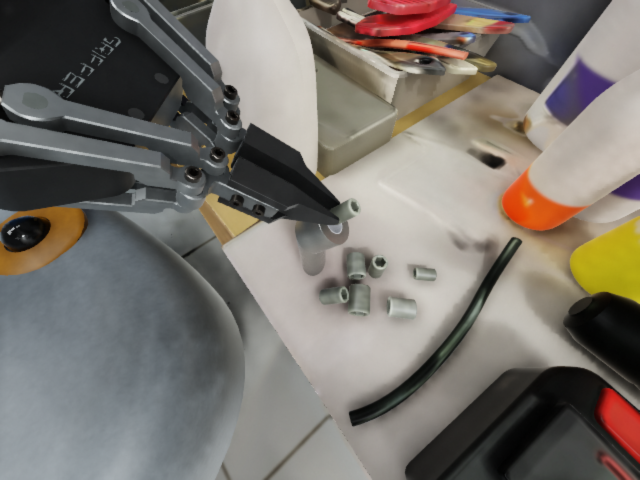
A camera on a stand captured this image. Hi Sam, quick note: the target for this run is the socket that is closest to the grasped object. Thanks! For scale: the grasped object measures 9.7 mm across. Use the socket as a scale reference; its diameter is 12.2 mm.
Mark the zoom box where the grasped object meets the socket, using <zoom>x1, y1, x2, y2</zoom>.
<zoom>280, 160, 380, 260</zoom>
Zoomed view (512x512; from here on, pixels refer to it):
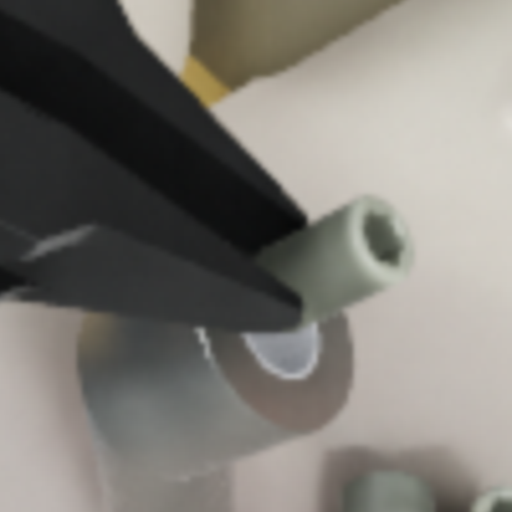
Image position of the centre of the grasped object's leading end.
[274, 293]
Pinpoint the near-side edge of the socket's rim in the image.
[249, 339]
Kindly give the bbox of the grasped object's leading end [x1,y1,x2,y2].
[242, 252, 306, 335]
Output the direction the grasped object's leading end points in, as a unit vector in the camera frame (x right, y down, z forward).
[-0.64, 0.29, 0.71]
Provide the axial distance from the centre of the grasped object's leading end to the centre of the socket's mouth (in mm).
4.6 mm
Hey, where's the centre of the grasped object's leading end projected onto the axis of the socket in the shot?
[308, 311]
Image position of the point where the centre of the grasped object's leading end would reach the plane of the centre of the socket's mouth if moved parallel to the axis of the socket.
[246, 307]
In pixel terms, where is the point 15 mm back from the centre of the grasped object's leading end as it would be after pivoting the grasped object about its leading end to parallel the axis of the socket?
[378, 243]
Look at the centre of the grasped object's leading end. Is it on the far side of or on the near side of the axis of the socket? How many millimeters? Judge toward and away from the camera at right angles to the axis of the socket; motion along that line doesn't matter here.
near side, 4.3 mm
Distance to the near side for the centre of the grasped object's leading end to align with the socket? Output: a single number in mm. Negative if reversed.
-4.3
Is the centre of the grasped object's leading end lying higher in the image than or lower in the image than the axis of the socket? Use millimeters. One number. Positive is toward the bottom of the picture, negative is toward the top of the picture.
-3.4
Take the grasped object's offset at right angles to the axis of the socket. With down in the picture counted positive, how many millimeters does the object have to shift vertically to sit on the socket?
3.4 mm
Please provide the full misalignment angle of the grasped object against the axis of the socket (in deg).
2 degrees
